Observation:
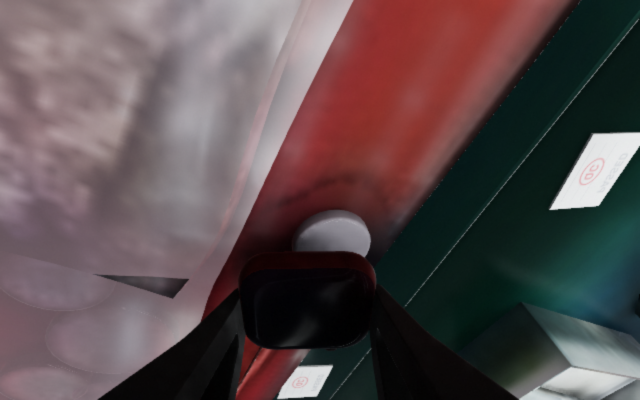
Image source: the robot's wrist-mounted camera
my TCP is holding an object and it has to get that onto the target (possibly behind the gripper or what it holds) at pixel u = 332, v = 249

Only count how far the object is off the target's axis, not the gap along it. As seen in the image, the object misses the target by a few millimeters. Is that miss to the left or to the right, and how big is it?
To the left, 12.2 mm

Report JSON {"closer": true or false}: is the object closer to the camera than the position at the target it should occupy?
{"closer": false}

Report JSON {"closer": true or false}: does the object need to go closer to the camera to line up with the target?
{"closer": true}

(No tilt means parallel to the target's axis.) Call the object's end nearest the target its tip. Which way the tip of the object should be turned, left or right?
It should be turned to the left.

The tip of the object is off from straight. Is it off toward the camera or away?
away

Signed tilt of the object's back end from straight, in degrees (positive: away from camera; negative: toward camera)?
-6°

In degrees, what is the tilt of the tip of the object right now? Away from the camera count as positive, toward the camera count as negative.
+6°
